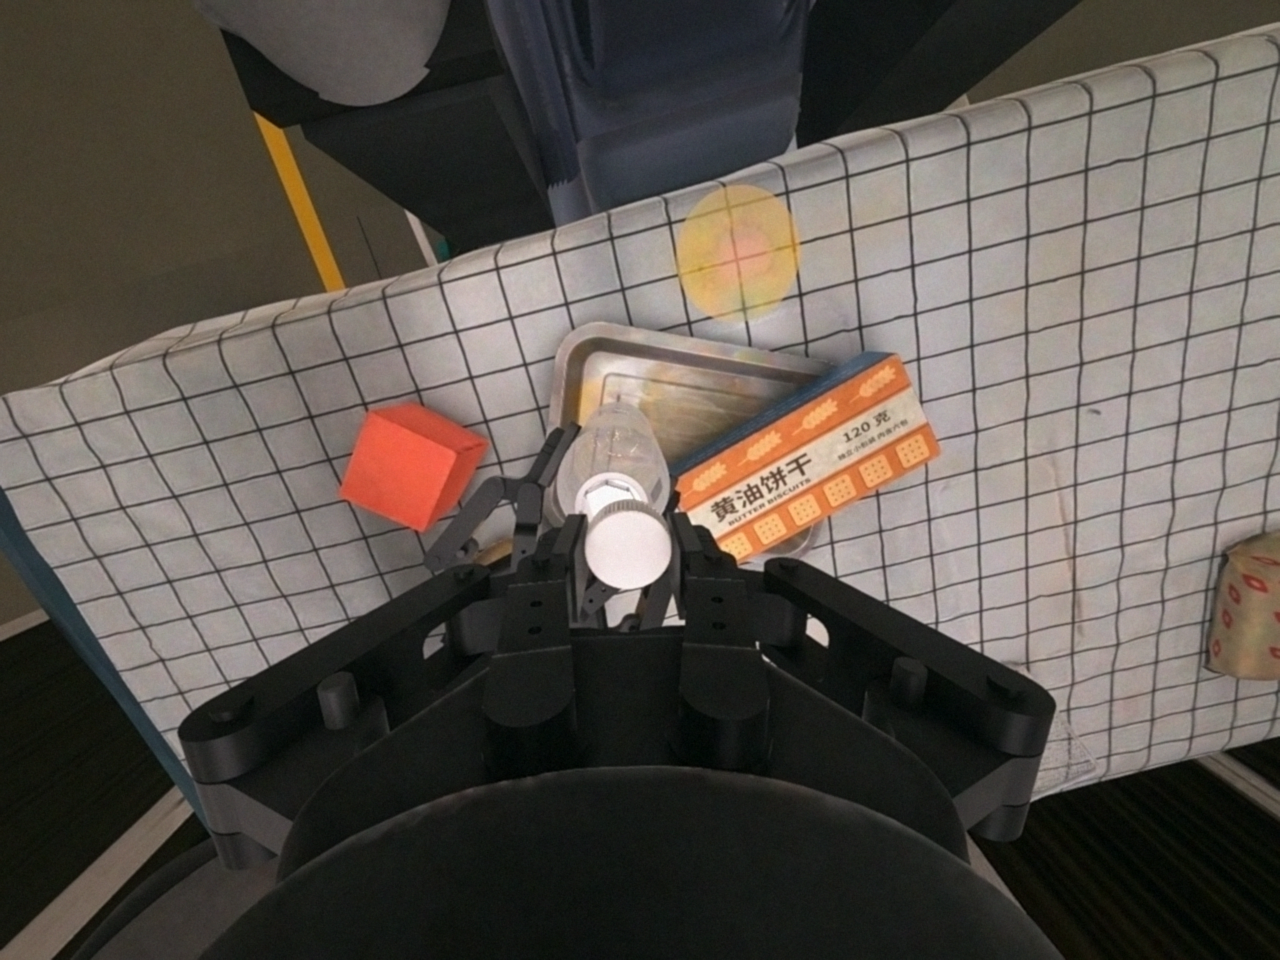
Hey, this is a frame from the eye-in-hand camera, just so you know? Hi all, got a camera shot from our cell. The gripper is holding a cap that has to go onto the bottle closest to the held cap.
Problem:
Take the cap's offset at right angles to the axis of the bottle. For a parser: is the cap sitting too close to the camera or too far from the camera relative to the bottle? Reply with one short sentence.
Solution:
It is too far from the camera.
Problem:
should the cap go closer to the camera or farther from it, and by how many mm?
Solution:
closer to the camera, 2.8 mm
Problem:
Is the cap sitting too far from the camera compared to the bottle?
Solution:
Yes
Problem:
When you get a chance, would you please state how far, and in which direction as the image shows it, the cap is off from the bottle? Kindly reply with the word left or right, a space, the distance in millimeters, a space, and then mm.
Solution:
right 7.5 mm
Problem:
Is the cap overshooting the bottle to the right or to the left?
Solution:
right
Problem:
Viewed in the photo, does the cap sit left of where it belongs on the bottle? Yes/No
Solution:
No
